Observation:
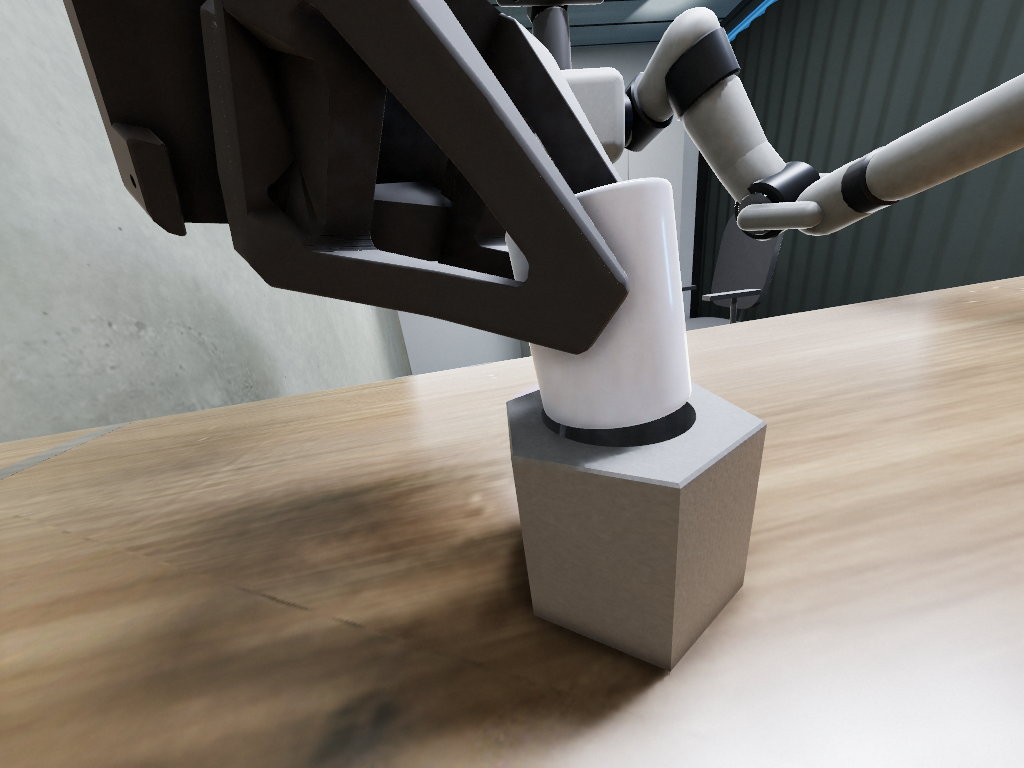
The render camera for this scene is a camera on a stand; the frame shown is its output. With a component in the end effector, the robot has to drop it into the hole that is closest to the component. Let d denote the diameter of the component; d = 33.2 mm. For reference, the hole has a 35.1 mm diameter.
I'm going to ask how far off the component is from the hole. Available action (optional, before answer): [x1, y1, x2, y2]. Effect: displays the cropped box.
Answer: [490, 260, 820, 590]
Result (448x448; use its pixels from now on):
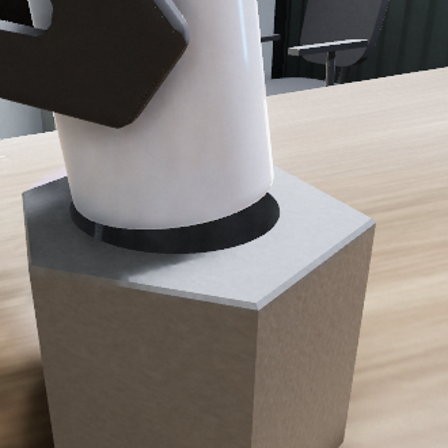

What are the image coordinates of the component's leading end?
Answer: x=167, y=190

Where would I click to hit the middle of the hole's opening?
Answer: x=167, y=202

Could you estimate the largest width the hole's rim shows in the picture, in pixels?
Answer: 210

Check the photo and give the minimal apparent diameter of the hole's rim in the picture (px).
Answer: 85

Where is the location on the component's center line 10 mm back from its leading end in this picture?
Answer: x=158, y=136

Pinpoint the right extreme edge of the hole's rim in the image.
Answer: x=277, y=202

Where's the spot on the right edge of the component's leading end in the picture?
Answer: x=271, y=178

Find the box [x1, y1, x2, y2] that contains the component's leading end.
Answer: [75, 160, 273, 233]

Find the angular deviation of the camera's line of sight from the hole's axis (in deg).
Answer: 65

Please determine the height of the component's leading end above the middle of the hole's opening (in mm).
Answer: 2

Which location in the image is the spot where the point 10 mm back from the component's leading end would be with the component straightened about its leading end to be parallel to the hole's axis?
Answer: x=165, y=136

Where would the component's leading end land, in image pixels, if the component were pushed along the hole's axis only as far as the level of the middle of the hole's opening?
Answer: x=167, y=202

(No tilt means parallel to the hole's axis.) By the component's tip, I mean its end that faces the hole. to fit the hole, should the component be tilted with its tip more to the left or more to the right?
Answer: left

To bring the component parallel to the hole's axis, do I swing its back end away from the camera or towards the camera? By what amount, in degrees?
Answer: 2° towards

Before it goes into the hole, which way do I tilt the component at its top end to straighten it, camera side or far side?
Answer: Camera side
